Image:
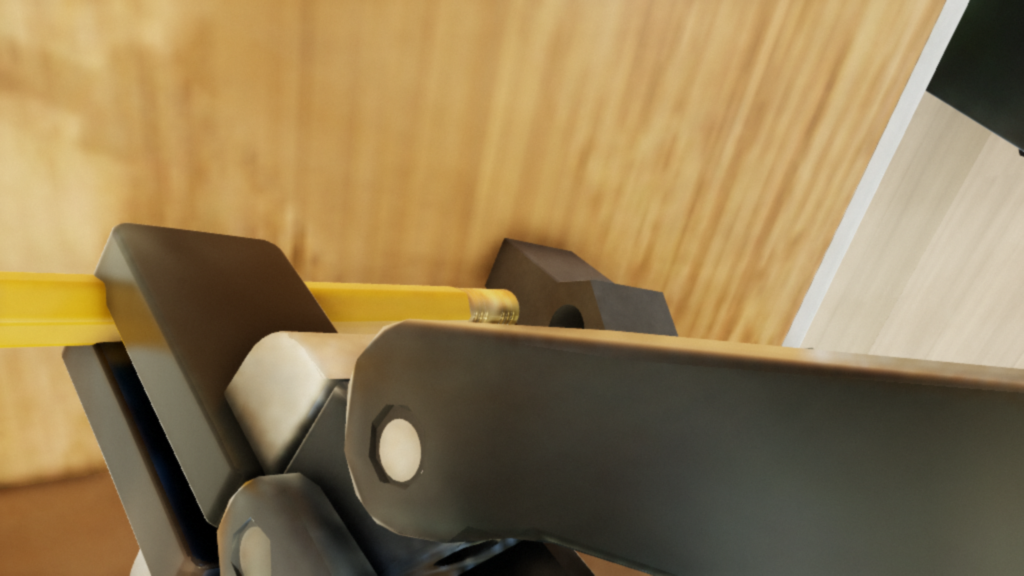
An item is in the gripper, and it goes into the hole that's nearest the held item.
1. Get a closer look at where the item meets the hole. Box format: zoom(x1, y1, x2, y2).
zoom(300, 190, 650, 540)
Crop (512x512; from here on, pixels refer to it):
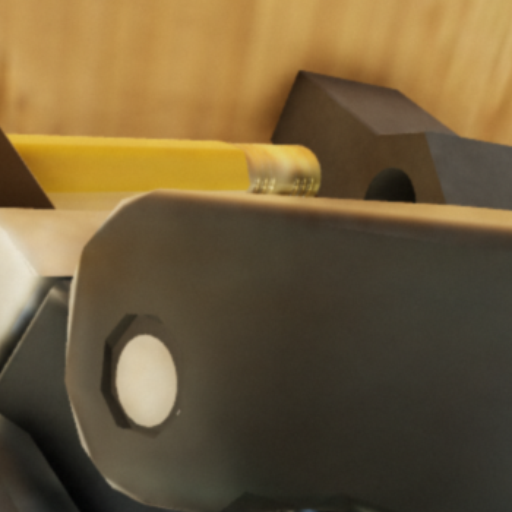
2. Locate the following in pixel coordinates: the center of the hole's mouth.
[388, 210]
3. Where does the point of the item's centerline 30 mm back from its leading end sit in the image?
[116, 176]
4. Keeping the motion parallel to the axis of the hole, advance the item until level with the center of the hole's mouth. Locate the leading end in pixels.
[374, 188]
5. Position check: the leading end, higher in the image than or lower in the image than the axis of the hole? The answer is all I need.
Higher
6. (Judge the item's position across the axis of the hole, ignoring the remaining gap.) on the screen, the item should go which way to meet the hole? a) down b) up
a
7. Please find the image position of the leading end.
[297, 176]
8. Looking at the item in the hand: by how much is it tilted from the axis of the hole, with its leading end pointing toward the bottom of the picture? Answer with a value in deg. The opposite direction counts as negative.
-5
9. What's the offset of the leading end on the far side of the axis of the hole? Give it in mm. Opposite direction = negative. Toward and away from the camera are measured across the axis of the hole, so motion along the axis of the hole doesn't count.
3.4
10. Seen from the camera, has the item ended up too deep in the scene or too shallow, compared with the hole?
Too deep
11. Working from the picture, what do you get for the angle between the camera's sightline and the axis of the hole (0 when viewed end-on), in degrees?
51°
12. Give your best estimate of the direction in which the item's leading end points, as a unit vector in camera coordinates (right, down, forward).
[0.60, 0.02, 0.80]
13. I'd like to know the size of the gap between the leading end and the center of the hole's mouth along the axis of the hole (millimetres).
11.9 mm
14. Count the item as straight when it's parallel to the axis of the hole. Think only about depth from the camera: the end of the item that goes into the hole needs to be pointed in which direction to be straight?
Toward the camera
